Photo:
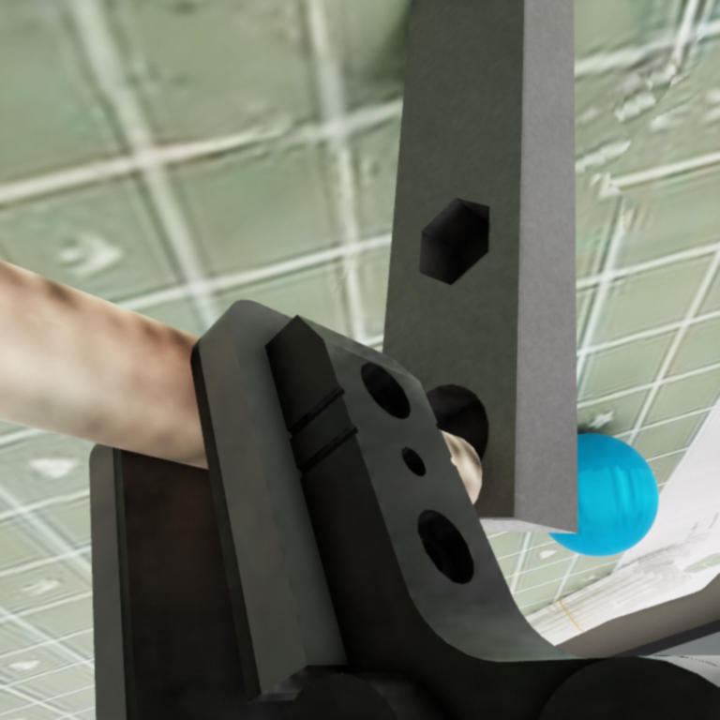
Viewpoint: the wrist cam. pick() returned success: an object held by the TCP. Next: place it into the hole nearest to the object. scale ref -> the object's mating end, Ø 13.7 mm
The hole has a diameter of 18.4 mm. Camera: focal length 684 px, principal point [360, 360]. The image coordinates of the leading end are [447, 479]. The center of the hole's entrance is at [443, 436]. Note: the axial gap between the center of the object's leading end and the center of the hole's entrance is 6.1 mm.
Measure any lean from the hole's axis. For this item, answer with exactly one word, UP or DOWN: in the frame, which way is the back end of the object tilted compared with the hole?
UP

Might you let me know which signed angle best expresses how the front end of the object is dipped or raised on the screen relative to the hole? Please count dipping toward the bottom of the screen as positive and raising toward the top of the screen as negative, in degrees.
+2°

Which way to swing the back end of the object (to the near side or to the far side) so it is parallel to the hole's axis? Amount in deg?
0°

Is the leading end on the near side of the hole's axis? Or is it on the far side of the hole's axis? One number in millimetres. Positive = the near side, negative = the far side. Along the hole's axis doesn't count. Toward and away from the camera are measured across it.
8

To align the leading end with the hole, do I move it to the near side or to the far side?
far side

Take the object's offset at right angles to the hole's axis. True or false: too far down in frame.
True
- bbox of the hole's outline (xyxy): [402, 384, 488, 490]
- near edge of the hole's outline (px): [486, 447]
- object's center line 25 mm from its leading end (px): [335, 444]
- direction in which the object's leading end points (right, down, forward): [0.68, 0.30, 0.67]
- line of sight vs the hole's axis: 39°
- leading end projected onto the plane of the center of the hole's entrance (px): [470, 485]
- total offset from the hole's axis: 11 mm
